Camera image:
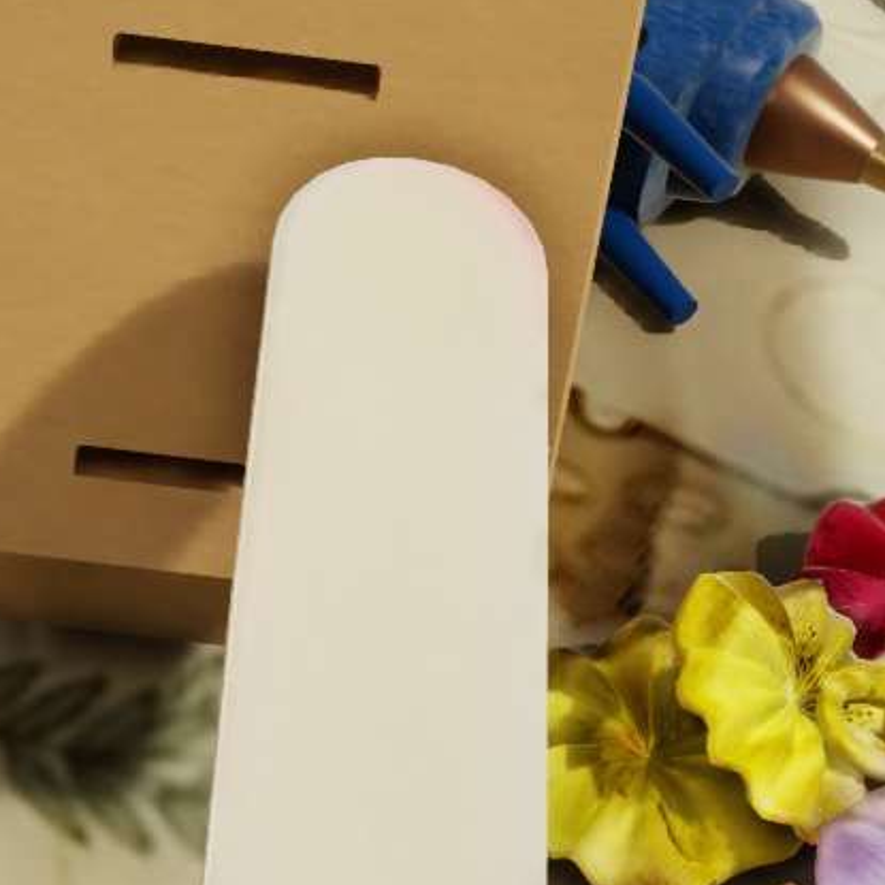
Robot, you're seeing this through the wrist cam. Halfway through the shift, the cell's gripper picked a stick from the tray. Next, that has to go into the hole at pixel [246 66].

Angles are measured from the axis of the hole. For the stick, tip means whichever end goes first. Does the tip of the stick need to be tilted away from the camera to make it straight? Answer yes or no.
yes

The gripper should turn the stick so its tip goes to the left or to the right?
So the tip goes to the left.

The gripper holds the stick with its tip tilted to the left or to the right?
The tip is tilted to the right.

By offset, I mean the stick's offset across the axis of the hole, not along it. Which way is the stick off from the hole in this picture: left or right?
right

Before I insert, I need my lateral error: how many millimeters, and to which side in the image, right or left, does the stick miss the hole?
10 mm, right

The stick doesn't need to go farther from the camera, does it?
No, it doesn't.

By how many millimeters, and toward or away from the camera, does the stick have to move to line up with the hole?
3 mm toward the camera.
